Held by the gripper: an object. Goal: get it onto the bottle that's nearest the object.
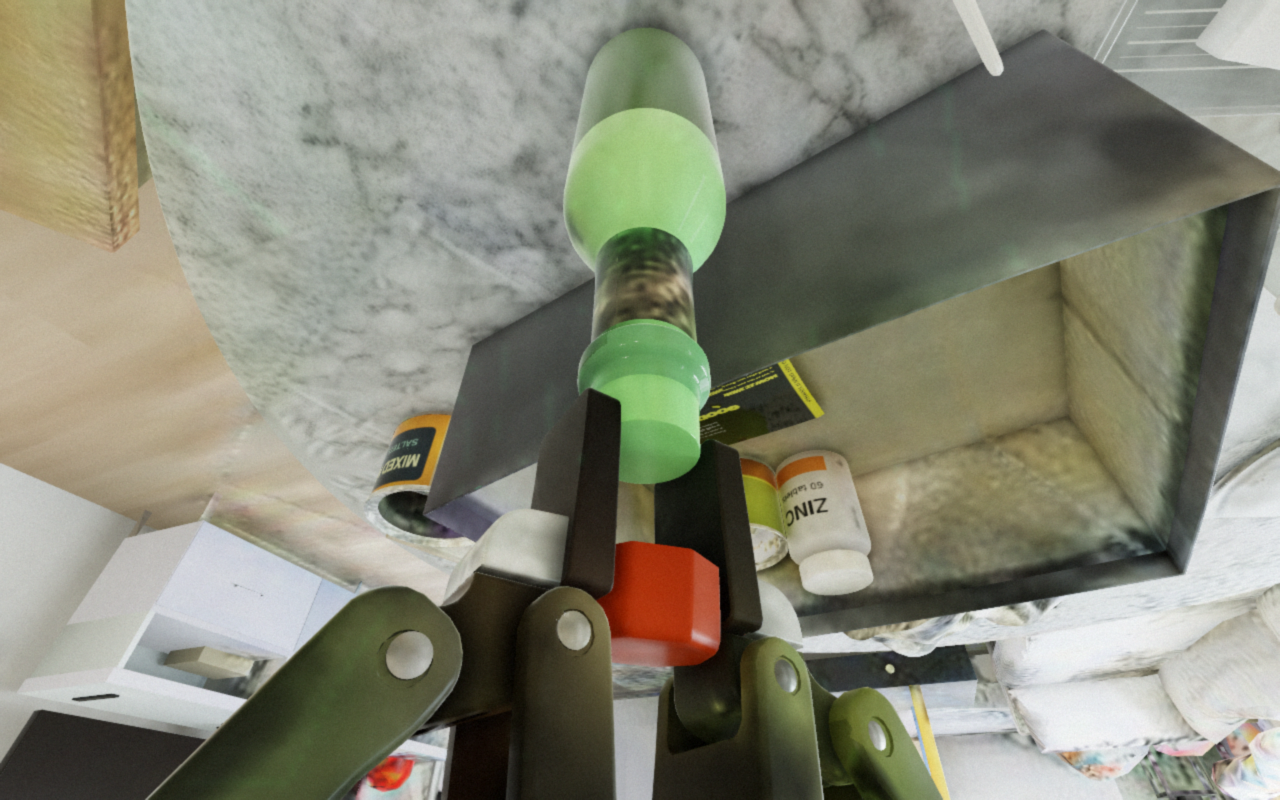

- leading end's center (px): (647, 568)
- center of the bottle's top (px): (644, 454)
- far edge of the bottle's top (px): (644, 485)
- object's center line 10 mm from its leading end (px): (643, 630)
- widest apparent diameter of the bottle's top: 112 px
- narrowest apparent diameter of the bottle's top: 66 px
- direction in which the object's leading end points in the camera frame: [0.06, -0.81, 0.59]
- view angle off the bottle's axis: 55°
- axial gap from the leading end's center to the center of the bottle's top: 21.5 mm
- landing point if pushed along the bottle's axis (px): (646, 462)
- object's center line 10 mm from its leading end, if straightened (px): (647, 628)
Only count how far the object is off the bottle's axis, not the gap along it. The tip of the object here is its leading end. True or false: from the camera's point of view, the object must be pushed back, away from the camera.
False
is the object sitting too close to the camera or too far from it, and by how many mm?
too far from the camera, 2.8 mm
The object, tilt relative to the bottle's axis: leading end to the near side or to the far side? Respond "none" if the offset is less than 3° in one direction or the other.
near side
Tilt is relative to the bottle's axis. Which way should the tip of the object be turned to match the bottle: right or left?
Left
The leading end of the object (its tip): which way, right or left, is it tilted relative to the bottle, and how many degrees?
Right, 3°
